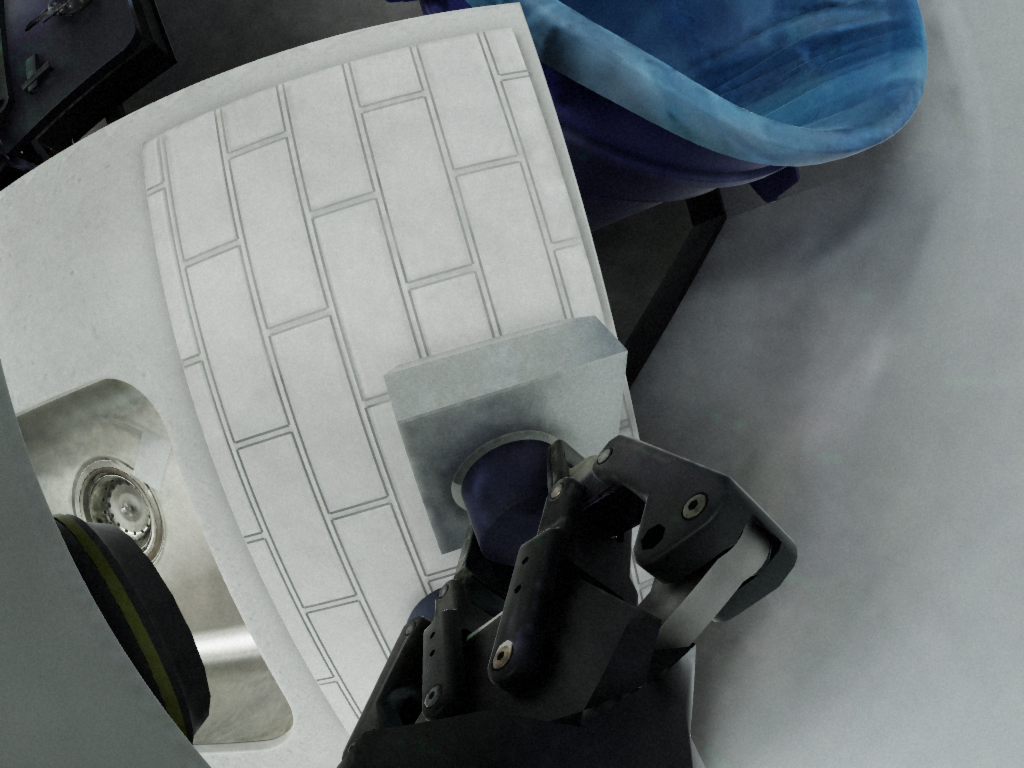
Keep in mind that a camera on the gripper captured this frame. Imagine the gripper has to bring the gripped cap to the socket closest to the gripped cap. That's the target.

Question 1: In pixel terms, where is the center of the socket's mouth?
(509,475)

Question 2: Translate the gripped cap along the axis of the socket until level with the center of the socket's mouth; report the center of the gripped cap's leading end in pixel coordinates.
(511,476)

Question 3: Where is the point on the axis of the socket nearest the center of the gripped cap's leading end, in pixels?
(510,477)

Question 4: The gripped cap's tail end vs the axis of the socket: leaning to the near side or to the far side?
Near side

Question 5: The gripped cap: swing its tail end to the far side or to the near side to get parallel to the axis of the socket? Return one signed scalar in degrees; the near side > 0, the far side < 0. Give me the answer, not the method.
-2.8

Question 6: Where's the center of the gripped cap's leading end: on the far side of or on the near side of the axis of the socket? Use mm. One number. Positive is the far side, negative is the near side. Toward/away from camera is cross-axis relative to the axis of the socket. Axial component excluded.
+1.1

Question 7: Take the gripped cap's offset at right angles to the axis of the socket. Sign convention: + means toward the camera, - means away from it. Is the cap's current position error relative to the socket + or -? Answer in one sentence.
The error is -.

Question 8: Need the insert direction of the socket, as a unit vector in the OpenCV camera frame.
[-0.36, -0.60, 0.71]

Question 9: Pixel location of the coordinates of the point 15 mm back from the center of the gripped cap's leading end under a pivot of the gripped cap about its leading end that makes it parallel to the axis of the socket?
(527,507)

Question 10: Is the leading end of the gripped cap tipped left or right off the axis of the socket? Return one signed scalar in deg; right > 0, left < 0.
+1.5

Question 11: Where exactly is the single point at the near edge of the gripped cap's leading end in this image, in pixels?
(496,445)

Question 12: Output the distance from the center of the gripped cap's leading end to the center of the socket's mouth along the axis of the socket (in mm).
1.3

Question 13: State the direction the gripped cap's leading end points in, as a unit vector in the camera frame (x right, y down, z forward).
[-0.32, -0.58, 0.75]

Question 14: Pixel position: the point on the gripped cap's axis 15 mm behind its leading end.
(525,506)

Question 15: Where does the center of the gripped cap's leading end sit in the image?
(512,478)
